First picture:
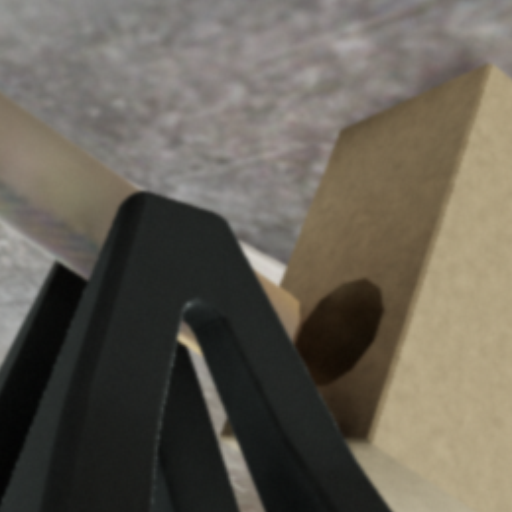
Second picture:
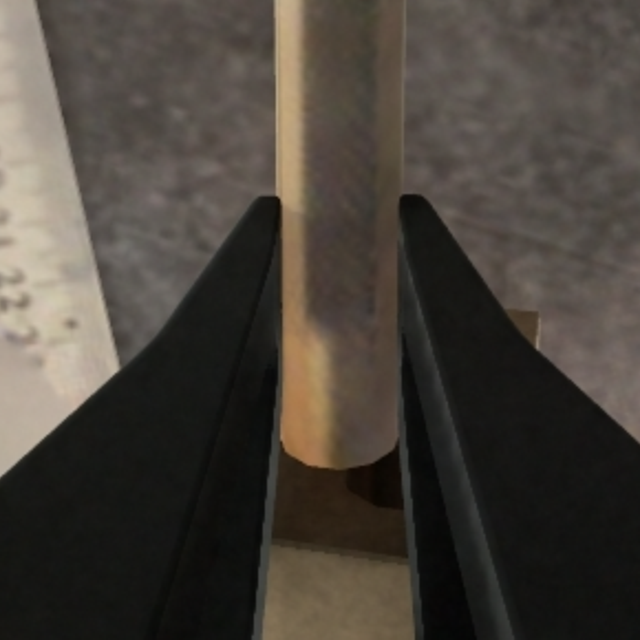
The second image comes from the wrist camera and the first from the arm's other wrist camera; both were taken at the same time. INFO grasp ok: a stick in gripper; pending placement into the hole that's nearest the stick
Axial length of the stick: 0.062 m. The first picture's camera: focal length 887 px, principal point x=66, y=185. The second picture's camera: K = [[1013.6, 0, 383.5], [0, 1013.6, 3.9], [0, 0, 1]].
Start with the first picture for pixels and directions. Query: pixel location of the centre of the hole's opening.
x=335, y=332
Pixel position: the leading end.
x=264, y=337
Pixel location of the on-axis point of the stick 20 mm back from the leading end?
x=149, y=259
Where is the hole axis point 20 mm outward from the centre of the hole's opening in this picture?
x=217, y=252
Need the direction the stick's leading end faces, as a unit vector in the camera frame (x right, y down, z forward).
[0.81, 0.55, 0.21]
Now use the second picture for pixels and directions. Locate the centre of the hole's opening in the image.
x=409, y=465
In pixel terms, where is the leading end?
x=339, y=432
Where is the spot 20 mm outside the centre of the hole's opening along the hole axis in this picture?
x=410, y=307
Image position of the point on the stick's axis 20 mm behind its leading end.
x=339, y=270
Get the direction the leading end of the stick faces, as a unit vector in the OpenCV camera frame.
[0.00, 0.98, 0.18]
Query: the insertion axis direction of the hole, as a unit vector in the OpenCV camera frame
[0.00, 0.98, 0.18]
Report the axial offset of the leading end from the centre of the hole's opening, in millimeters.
5.0
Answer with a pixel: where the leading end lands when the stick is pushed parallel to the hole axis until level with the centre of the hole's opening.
x=340, y=471
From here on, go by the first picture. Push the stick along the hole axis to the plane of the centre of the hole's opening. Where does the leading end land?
x=292, y=355
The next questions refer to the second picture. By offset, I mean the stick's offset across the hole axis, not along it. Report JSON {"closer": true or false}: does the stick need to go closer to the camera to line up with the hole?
{"closer": false}
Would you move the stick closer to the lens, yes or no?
No
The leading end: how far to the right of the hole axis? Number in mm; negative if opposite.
-8.1
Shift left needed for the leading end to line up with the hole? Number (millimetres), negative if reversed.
-8.1
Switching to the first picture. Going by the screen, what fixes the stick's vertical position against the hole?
Bring it higher
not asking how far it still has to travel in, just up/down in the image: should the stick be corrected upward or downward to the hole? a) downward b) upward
b
